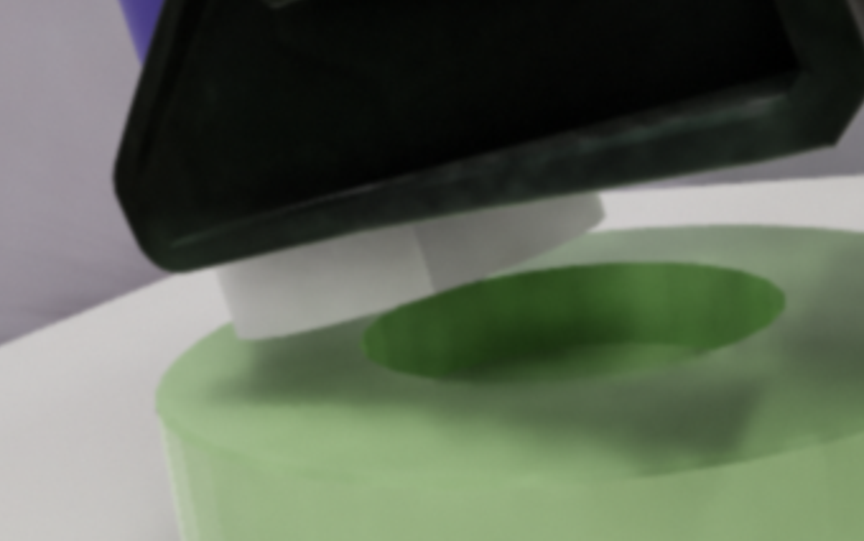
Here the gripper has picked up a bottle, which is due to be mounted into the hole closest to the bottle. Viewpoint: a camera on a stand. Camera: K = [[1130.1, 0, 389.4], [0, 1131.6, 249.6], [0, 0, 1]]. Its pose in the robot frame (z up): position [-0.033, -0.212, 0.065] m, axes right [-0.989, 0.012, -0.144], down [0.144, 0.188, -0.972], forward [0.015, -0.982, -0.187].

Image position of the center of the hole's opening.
(565, 312)
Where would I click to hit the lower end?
(419, 272)
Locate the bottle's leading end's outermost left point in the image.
(239, 329)
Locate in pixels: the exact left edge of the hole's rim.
(359, 338)
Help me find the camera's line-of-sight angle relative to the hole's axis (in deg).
74.9°
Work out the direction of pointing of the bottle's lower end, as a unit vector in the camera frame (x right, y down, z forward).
[0.31, 0.95, 0.08]
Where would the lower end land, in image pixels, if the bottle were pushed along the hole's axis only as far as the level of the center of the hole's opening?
(427, 333)
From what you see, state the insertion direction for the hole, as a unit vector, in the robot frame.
[0.00, 0.00, -1.00]
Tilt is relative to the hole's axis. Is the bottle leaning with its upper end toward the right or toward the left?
Its upper end is leaning toward the left.
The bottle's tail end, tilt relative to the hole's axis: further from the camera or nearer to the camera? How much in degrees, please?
Further, 5.0°
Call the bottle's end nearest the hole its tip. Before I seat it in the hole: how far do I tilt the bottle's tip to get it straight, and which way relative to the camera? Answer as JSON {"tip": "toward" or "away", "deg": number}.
{"tip": "away", "deg": 5.0}
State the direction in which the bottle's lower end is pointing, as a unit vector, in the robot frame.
[-0.17, 0.10, -0.98]
